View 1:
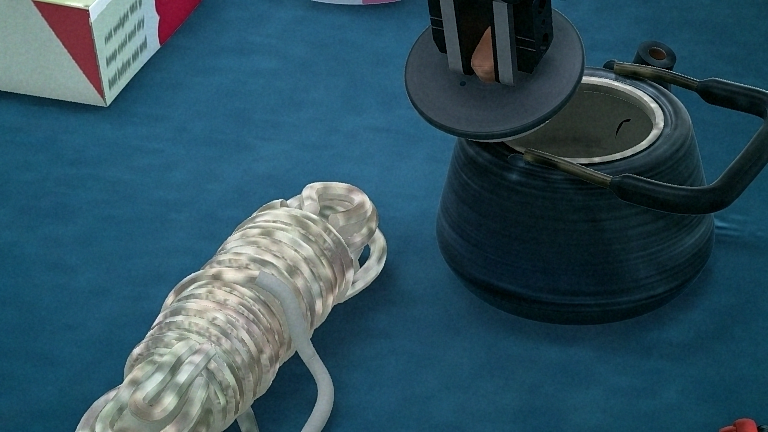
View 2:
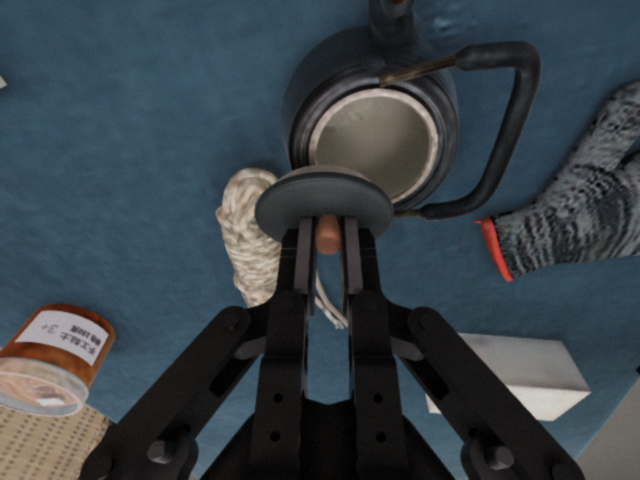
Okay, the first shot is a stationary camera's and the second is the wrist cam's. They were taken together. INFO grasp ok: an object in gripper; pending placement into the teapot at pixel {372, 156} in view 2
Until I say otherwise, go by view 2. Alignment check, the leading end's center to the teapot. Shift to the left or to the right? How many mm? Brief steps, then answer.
Leading end at (324, 198), teapot at (372, 156)
Gap along the axis ≈ 13.5 mm
Pushed straight in, it lands at (324, 183)
Its miss has a component of 50.5 px to the left
Scale that way ≈ 2.09 px/mm
Offset = 50.5 / 2.09 = 24.2 mm
Answer: right, 24.2 mm
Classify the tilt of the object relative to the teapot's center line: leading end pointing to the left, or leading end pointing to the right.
right
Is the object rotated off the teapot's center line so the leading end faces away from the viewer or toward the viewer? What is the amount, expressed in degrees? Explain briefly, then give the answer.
If it were straight, the object would be seen about 33° from end-on
It's seen about 55° from end-on
Its tail end leans 55 - 33 = 22° away from the viewer, so its leading end points toward the viewer
Answer: toward, 22 degrees
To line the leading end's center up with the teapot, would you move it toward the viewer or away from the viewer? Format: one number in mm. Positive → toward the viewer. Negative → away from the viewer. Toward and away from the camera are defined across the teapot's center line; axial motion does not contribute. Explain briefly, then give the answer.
View 2: leading end at (324, 198), teapot at (372, 156)
View 1: leading end at (499, 88), teapot at (576, 117)
Let g be the gap along the axis, d the offset away from view 2's camera, and s the offset to the right in view 2
s ≈ -24.1 mm
In view 2 it looks 13.0 mm out along the axis: 0.46 g + 0.88 d + 0.14 s = 13.0
In view 1 it looks 9.5 mm out along the axis: 0.86 g - 0.48 d - 0.14 s = 9.5
Solving: g = 13.6 mm, d = 11.5 mm
Answer: 11.5
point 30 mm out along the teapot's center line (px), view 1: (578, 40)
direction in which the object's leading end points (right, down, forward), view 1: [0.18, 0.61, 0.77]
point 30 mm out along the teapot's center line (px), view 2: (380, 190)
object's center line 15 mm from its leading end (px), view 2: (323, 226)
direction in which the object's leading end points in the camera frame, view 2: [0.01, -0.88, 0.47]
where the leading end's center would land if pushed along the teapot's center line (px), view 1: (499, 122)
